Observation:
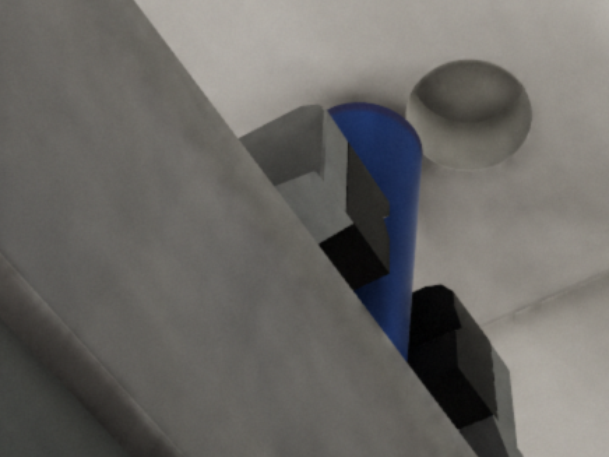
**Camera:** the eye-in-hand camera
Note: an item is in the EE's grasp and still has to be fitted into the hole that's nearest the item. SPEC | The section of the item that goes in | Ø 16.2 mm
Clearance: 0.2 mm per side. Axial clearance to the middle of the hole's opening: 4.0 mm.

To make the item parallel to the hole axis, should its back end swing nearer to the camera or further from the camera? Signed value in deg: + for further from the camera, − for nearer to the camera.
-8
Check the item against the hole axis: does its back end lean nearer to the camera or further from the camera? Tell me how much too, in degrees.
8° further
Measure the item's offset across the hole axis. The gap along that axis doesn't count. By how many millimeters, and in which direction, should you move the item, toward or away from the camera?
4 mm toward the camera
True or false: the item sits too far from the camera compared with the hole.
True
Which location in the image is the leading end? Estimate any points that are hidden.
[362, 149]
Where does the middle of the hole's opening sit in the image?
[468, 117]
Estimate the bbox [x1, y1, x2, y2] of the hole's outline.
[407, 61, 531, 170]
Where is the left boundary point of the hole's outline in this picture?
[406, 113]
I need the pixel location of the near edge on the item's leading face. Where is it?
[364, 99]
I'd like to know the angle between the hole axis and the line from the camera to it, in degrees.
28
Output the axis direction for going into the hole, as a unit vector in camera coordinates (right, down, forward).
[0.03, -0.53, 0.84]
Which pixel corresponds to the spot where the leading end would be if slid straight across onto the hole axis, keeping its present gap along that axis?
[468, 131]
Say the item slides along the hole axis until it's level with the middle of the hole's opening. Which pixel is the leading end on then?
[364, 134]
